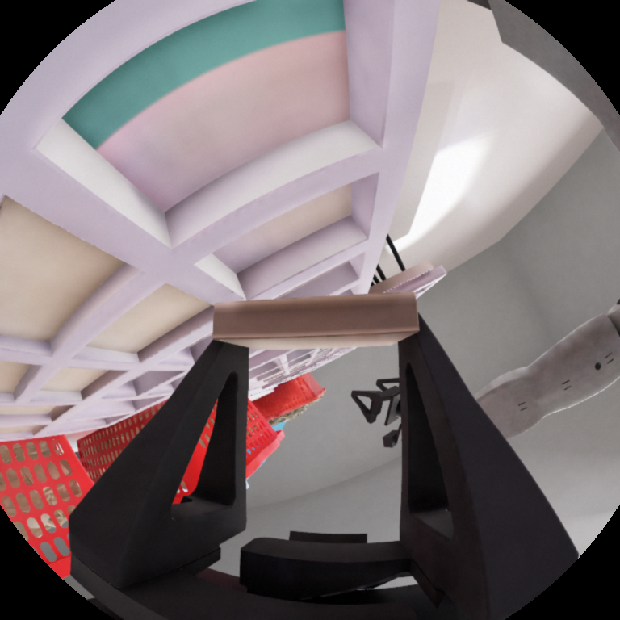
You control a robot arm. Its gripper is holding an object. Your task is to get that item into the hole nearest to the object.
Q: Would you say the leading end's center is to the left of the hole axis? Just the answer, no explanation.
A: yes
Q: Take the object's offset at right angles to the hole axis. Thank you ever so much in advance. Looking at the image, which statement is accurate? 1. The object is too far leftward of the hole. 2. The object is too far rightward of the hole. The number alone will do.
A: 1
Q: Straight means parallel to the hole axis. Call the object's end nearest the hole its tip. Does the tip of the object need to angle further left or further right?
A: Further left
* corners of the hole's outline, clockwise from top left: [192, 265], [377, 171], [367, 238], [246, 301]
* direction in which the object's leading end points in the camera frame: [-0.02, -0.97, 0.22]
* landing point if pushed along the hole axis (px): [289, 257]
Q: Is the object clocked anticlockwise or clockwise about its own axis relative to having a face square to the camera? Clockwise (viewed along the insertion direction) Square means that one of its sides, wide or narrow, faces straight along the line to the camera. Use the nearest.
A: anticlockwise
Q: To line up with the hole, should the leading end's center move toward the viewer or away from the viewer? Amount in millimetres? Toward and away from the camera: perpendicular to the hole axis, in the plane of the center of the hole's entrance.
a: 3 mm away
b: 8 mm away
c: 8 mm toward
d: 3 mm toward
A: d
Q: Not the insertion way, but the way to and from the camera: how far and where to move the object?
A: 3 mm closer to the camera
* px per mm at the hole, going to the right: 3.0
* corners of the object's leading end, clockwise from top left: [213, 302], [415, 291], [390, 319], [258, 325]
